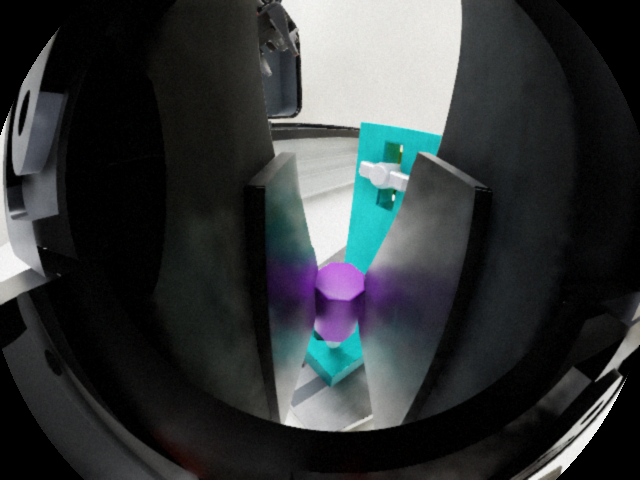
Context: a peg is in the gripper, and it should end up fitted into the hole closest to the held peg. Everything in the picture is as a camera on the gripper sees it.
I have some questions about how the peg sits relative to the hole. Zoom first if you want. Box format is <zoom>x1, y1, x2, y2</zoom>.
<zoom>280, 280, 390, 390</zoom>
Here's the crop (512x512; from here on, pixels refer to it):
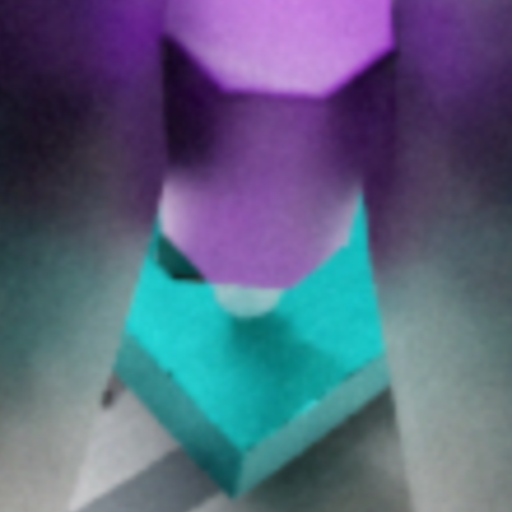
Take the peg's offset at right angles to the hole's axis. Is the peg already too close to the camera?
Yes
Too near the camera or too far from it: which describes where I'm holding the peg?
Too near the camera.
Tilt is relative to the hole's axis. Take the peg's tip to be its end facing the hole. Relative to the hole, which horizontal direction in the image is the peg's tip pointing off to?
Right
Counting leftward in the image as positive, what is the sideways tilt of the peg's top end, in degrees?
2°
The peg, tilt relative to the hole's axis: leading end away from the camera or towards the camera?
Away
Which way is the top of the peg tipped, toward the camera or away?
toward
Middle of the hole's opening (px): (193, 246)
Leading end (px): (245, 298)
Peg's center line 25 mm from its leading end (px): (257, 200)
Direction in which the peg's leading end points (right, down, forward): [0.00, 0.75, 0.66]
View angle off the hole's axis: 37°
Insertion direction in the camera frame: [-0.06, 0.87, 0.49]
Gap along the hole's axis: 3 mm
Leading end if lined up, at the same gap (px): (194, 234)
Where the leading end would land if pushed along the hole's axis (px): (243, 310)
